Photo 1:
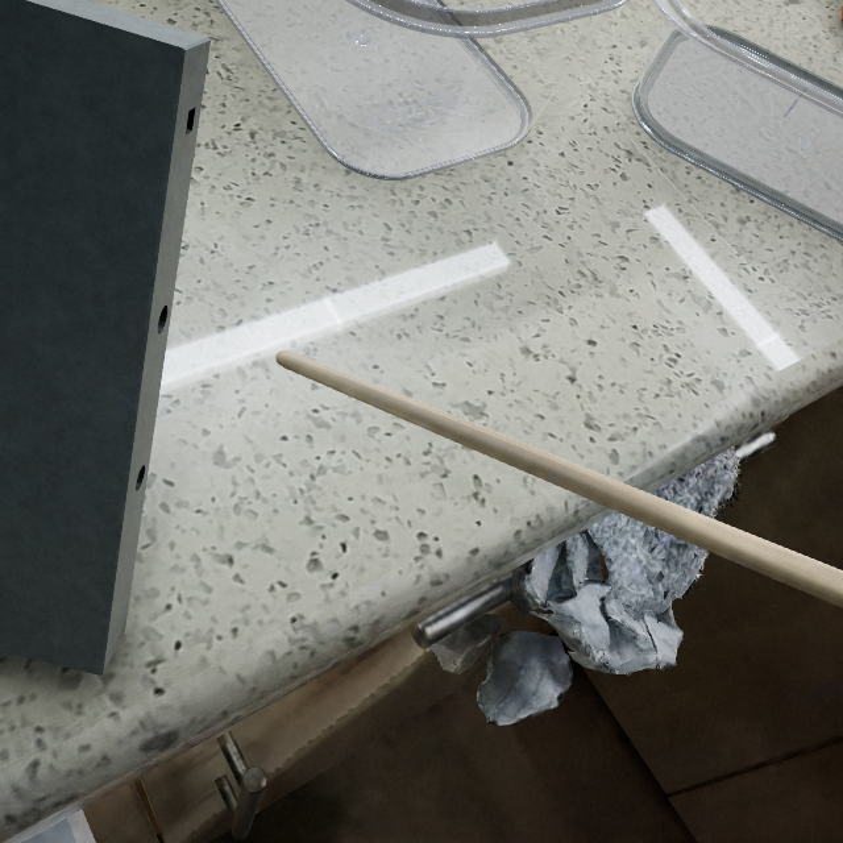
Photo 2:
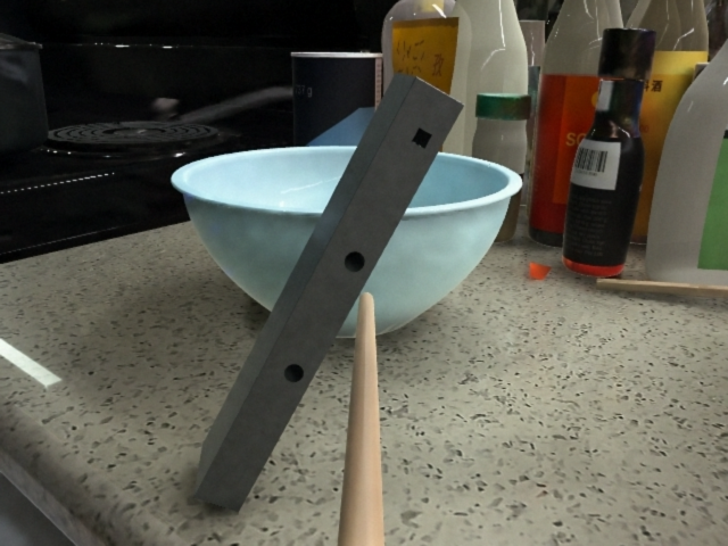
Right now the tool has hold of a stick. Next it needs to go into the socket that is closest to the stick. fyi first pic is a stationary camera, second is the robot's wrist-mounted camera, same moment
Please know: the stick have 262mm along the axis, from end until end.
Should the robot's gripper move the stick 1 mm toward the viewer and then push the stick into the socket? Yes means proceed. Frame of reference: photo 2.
No. Swing the stick's back end 8 deg to the right and 3 deg away from the viewer, pivoting on its leading end. Then make that move, and guide it straight in.
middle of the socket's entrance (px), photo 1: (162, 319)
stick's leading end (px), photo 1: (276, 355)
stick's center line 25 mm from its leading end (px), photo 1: (389, 401)
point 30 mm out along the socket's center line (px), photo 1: (307, 359)
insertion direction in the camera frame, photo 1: [-0.96, -0.26, -0.09]
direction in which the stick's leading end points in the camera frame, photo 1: [-0.92, -0.38, 0.00]
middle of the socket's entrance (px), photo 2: (354, 261)
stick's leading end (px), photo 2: (366, 296)
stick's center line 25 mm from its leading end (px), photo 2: (365, 338)
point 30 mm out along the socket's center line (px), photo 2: (369, 300)
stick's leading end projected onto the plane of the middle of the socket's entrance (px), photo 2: (354, 266)
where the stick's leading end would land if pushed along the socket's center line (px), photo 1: (163, 323)
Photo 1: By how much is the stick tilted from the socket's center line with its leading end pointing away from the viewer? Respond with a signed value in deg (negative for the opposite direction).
+5
